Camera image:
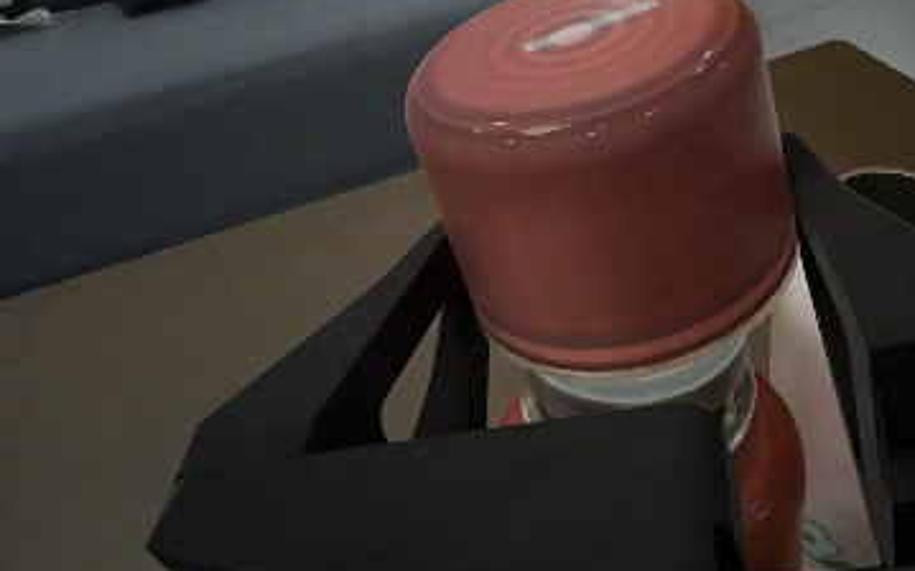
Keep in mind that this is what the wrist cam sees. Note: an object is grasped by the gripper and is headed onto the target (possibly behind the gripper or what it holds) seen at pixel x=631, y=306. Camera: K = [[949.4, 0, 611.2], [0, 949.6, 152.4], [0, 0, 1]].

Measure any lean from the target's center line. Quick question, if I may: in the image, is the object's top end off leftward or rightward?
It is off 9.4° leftward.
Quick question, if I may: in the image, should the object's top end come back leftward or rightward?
It should come back 9.4° rightward.
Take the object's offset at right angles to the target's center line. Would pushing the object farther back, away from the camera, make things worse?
No
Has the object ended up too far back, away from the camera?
No
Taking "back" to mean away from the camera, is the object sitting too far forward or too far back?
too far forward
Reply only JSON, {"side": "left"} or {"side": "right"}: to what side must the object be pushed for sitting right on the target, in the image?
{"side": "left"}
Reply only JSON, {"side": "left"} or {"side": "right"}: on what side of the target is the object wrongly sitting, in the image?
{"side": "right"}
